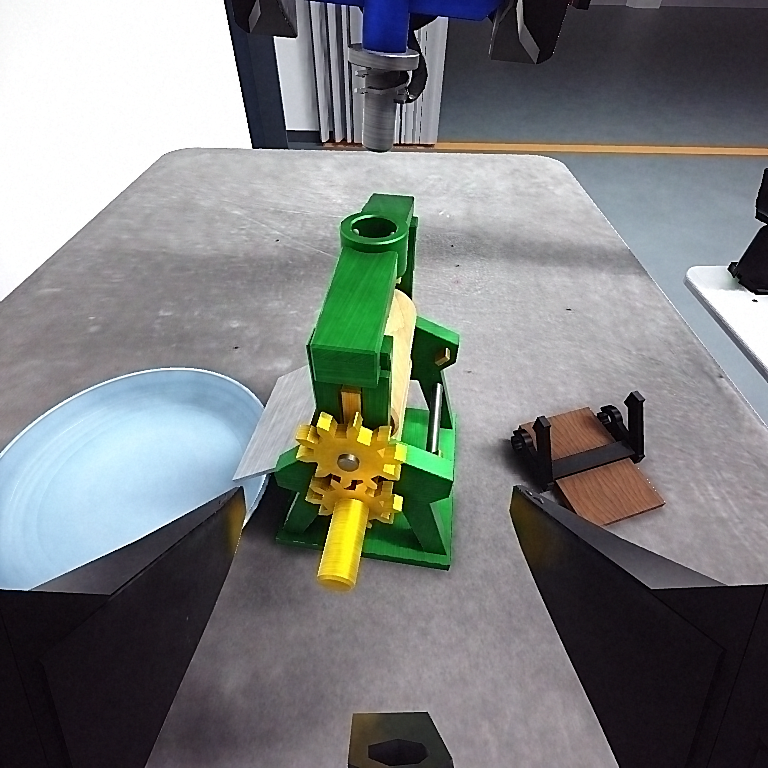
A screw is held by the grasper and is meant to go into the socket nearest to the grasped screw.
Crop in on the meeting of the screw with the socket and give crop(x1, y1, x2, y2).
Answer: crop(200, 0, 540, 340)
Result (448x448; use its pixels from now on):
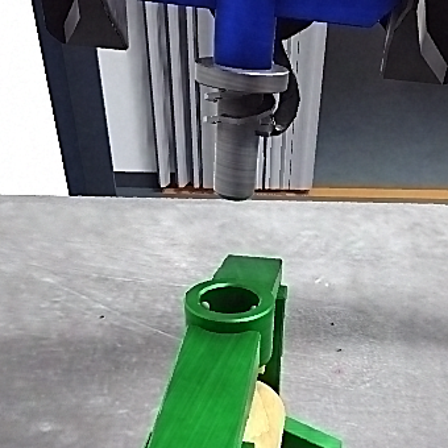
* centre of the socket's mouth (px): (229,297)
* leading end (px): (233,196)
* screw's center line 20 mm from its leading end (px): (239,113)
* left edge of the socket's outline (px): (198,297)
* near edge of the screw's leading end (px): (233,202)
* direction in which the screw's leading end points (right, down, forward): [-0.09, 0.70, 0.71]
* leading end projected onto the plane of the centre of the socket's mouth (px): (233,293)
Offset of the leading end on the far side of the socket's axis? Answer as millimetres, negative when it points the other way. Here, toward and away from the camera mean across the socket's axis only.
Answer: 3.4
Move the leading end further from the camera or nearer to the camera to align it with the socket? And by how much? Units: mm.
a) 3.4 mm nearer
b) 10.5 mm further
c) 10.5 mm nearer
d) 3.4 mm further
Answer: a
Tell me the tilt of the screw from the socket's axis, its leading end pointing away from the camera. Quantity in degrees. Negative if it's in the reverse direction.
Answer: -1
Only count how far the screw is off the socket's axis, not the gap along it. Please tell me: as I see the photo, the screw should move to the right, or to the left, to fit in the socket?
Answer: To the left
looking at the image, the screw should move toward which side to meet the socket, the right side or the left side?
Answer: the left side
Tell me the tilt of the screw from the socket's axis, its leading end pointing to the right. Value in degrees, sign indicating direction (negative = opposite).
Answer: -4
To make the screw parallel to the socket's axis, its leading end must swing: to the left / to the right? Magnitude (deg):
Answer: 4° right
